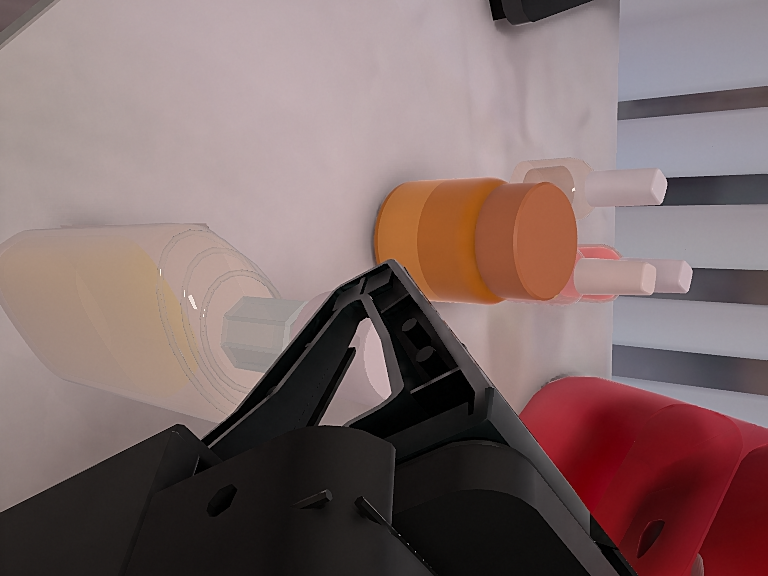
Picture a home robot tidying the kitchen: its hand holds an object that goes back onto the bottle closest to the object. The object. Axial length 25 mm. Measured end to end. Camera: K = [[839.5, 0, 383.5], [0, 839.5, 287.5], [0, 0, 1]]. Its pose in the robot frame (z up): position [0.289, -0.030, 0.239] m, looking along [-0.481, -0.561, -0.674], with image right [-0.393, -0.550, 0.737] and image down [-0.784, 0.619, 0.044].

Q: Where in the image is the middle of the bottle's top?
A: [312, 340]
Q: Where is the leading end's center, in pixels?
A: [335, 342]
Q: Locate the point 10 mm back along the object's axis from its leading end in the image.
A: [364, 346]
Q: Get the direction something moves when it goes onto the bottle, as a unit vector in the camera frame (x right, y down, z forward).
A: [-0.74, -0.04, 0.67]
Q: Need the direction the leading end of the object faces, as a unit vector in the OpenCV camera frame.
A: [-0.61, -0.02, 0.80]
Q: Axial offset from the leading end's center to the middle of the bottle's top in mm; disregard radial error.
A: 4.2 mm
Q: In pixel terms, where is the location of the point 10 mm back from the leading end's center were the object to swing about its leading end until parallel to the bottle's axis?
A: [371, 347]
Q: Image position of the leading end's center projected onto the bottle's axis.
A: [326, 342]
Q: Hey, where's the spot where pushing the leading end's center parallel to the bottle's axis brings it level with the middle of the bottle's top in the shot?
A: [321, 340]
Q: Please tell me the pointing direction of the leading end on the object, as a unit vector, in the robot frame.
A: [-0.13, -0.13, -0.98]
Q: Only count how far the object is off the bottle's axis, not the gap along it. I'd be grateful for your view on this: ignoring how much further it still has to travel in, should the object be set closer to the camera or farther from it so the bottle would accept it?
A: closer
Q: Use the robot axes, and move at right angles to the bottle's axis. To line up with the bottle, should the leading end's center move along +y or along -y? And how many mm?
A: +y, 1.8 mm
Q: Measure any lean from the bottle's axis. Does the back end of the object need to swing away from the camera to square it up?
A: Yes
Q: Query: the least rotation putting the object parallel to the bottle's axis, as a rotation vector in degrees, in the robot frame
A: [7, -7, 0]
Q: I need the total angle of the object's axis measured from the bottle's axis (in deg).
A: 10 degrees
